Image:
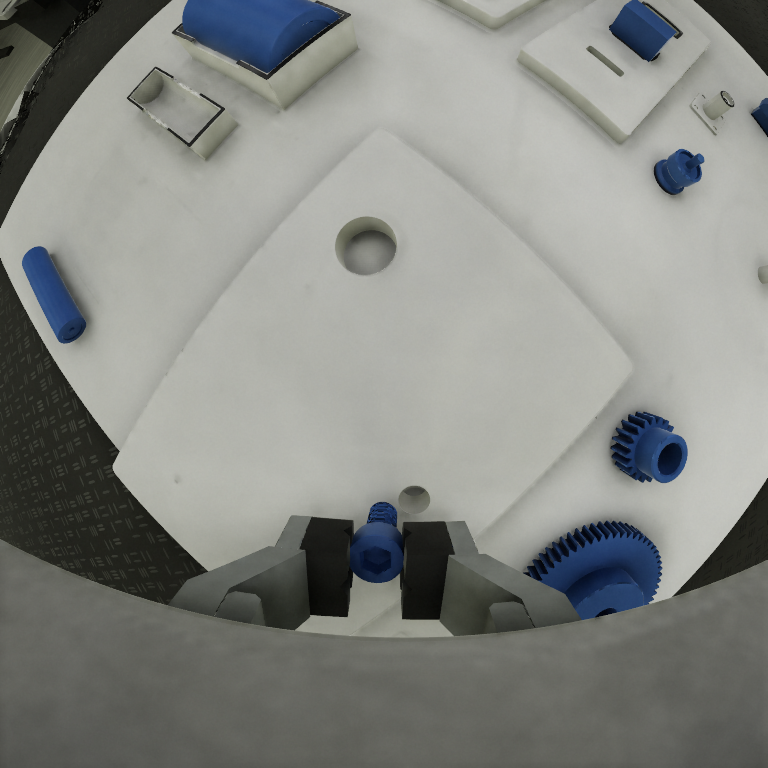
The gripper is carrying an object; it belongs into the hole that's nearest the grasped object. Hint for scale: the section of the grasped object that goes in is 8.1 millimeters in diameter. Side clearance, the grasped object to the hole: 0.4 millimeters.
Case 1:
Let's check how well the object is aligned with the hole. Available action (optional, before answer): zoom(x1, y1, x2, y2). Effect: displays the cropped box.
zoom(310, 450, 450, 590)
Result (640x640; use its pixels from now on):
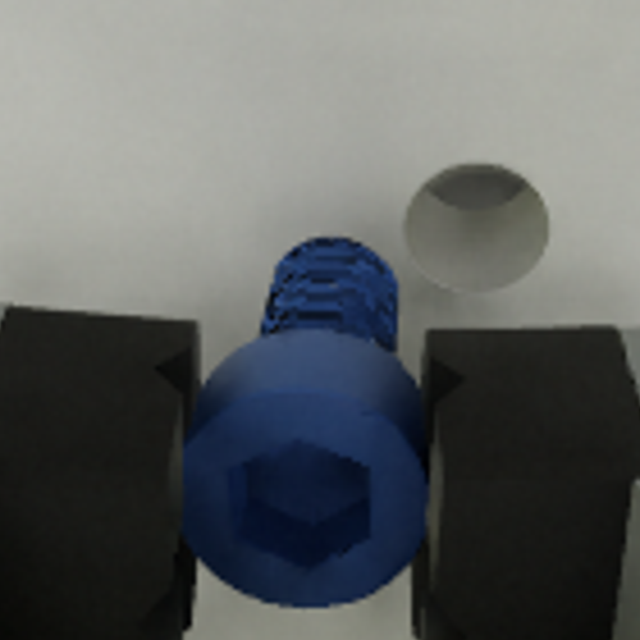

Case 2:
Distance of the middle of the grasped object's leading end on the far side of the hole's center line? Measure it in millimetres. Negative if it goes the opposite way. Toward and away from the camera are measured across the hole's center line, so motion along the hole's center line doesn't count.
4.4

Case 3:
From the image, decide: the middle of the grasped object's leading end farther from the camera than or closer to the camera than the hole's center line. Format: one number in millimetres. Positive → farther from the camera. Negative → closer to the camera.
4.4

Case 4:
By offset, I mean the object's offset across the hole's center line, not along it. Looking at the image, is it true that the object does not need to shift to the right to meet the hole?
No

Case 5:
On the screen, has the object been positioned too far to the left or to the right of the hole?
It has been positioned too far to the left.

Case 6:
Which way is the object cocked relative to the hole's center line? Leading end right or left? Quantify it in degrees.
0°

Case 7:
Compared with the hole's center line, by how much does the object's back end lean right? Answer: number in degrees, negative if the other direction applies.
0

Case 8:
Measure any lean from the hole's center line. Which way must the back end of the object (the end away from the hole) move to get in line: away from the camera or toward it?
Away from the camera
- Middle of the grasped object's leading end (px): (335, 292)
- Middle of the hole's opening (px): (476, 230)
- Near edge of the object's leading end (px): (339, 233)
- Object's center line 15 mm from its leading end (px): (319, 392)
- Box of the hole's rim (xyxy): [405, 165, 547, 293]
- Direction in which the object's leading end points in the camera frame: [0.06, -0.04, 1.00]
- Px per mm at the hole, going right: 15.8
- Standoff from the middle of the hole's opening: 1.5 mm
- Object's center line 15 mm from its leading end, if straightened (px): (316, 409)
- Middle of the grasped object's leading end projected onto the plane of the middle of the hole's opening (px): (337, 282)
